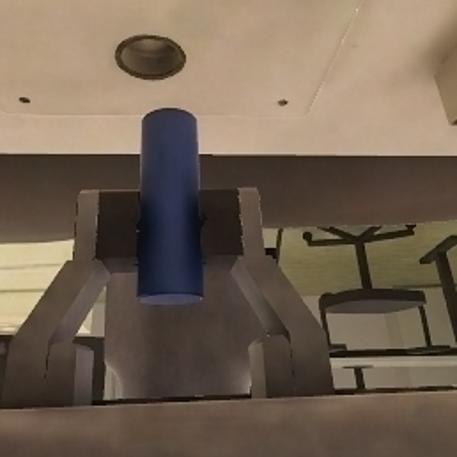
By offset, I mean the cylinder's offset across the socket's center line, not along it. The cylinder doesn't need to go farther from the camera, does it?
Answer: No, it doesn't.
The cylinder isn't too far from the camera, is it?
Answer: Yes, it is.
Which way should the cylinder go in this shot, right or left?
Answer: It should go left.
